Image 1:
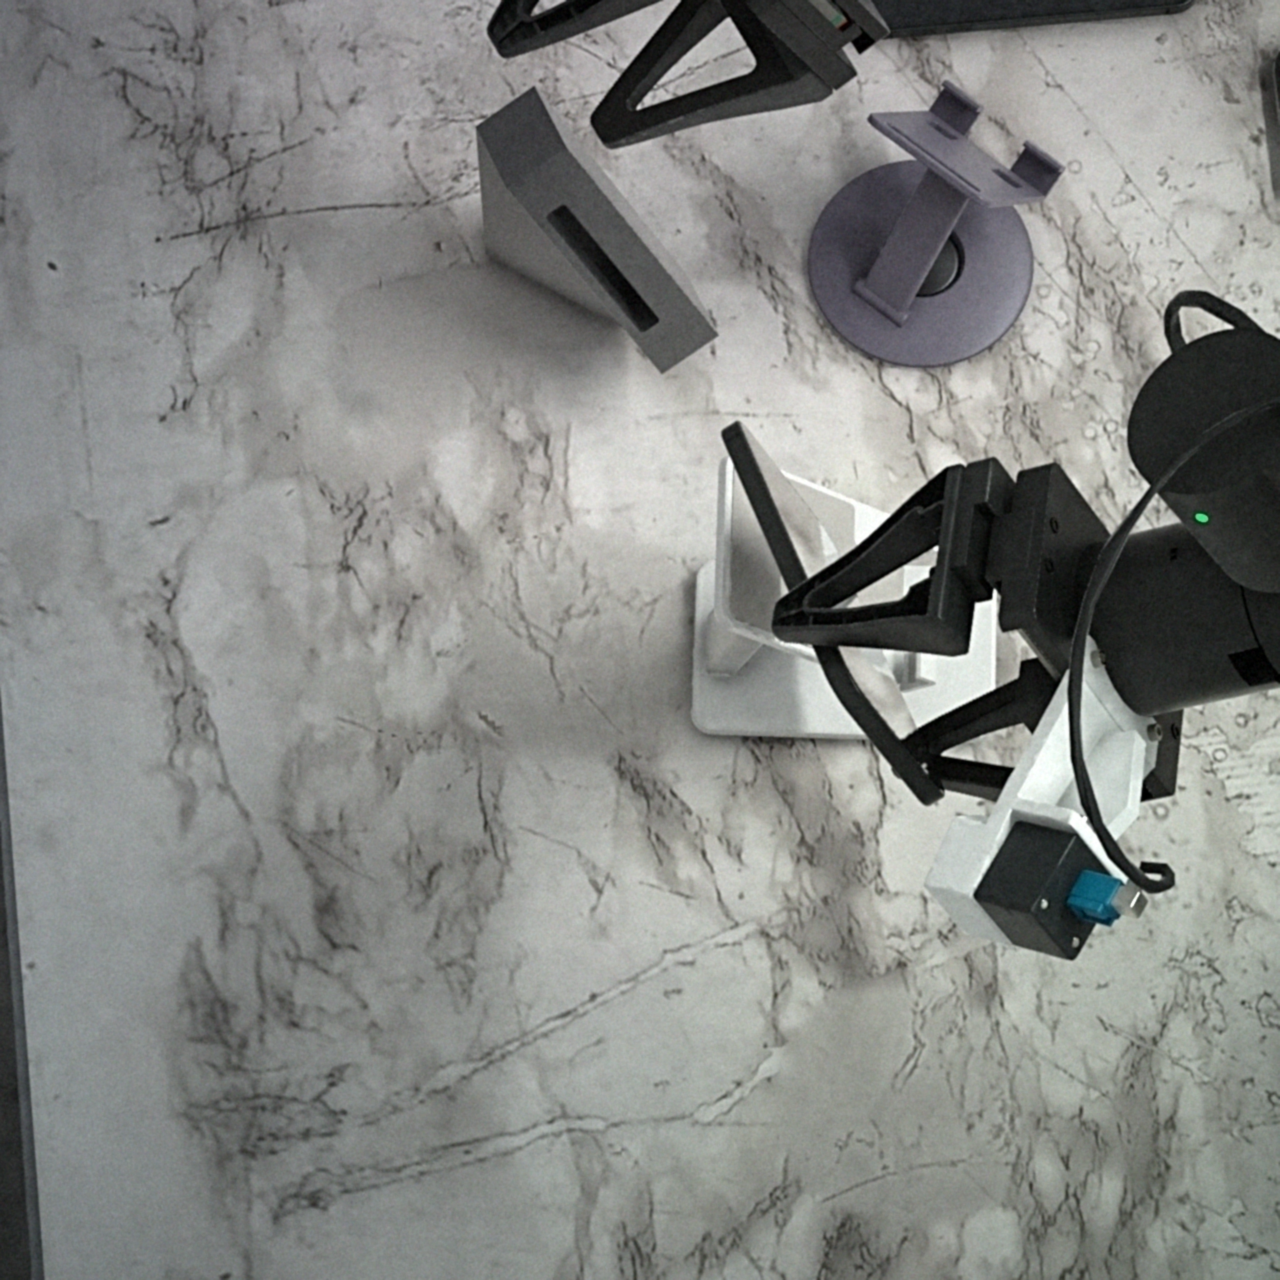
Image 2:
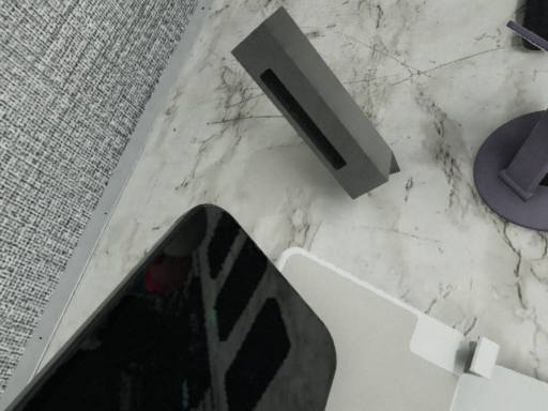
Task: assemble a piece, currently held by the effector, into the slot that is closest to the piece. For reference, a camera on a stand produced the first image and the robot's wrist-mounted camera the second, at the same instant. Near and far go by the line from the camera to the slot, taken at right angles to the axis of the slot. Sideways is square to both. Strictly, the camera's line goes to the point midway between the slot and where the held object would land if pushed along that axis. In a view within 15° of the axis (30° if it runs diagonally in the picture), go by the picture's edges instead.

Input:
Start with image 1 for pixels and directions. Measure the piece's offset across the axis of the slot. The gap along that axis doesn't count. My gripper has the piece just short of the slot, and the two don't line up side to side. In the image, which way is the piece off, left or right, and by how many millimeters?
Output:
Right, 19 mm

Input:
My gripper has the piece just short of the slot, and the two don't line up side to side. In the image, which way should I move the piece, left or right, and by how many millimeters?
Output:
Left, 19 mm

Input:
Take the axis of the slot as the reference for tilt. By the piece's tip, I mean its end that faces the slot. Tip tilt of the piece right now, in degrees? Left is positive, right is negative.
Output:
-3°

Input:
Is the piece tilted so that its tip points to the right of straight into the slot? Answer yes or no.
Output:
yes

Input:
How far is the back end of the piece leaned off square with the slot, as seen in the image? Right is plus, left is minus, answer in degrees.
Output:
-3°

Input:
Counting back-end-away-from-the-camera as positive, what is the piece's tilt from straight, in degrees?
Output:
-3 degrees
